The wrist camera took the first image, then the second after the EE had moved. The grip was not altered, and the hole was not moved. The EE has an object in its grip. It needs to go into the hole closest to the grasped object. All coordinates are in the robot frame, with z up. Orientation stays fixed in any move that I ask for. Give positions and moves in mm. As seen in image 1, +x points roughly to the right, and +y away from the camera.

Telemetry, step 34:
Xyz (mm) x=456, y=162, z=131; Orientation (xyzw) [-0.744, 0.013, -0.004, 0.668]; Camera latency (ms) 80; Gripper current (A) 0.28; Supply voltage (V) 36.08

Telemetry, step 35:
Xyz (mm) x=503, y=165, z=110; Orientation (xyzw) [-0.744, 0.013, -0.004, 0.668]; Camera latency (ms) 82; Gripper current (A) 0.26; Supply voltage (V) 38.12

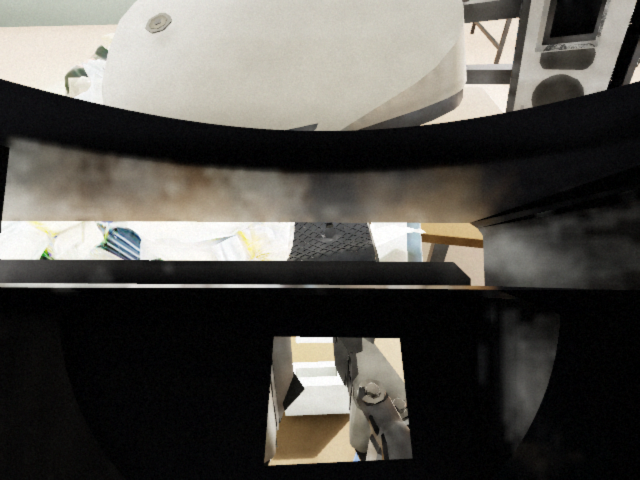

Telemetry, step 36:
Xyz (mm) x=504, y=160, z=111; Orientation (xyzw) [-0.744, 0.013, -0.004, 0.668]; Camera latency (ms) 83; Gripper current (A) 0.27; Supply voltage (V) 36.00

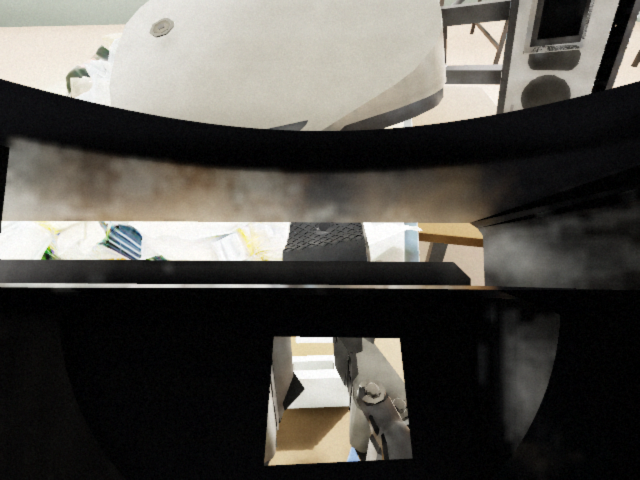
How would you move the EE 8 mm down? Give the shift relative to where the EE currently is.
x=0, y=0, z=-8
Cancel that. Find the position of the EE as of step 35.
x=503, y=165, z=110
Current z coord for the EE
111 mm
